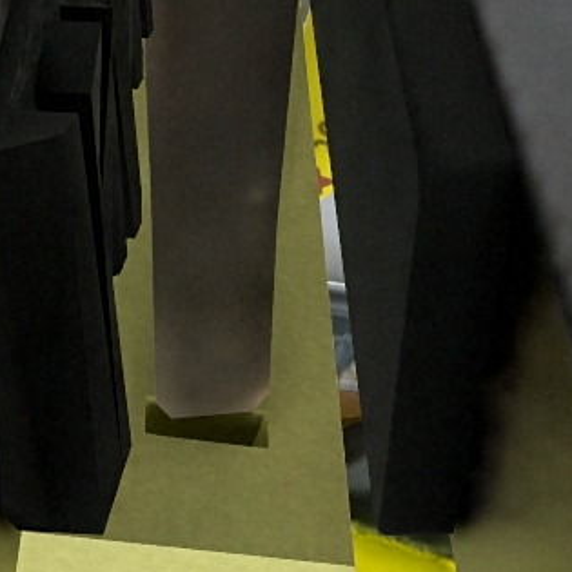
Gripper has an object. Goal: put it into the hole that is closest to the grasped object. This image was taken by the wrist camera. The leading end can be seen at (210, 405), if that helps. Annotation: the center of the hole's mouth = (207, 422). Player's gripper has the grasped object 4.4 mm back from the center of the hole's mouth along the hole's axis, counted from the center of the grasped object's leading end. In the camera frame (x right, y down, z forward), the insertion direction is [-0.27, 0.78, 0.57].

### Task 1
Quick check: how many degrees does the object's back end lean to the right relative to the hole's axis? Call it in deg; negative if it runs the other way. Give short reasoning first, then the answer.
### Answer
Leading end at (210, 405)
30 mm back along its center line: (217, 139)
If it were straight, that would be at (300, 158)
The difference has a component of 85.0 px to the left
At about 13.21 px/mm, that's 85.0 / 13.21 = 6.4 mm
Its back end leans asin(6.4 / 30) = 12° that way, so its leading end points to the right
Final answer: -12

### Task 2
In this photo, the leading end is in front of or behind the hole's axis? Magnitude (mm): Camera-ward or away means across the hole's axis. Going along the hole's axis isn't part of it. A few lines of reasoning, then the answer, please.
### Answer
Leading end at (210, 405), hole at (207, 422)
Gap along the axis ≈ 4.4 mm
Pushed straight in, it lands at (199, 435)
Its miss has a component of 15.4 px toward the viewer
Scale that way ≈ 8.9 px/mm
Offset = 15.4 / 8.9 = 1.7 mm
Final answer: In front, 1.7 mm

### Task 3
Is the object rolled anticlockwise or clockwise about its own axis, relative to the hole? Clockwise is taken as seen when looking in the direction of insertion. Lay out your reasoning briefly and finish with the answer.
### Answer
Across its leading end, its midline runs from (159, 410) to (261, 401)
Matched to the hole, that would run from (159, 406) to (261, 405)
So it's rolled about 5° anticlockwise
Final answer: Anticlockwise

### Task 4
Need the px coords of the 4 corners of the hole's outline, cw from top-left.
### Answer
(146, 395), (267, 411), (268, 449), (144, 433)

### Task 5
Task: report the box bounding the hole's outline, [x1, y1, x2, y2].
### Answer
[144, 395, 268, 449]

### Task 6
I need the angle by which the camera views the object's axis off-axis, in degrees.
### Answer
40°

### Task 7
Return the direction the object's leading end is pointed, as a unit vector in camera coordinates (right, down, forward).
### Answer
[-0.06, 0.82, 0.56]
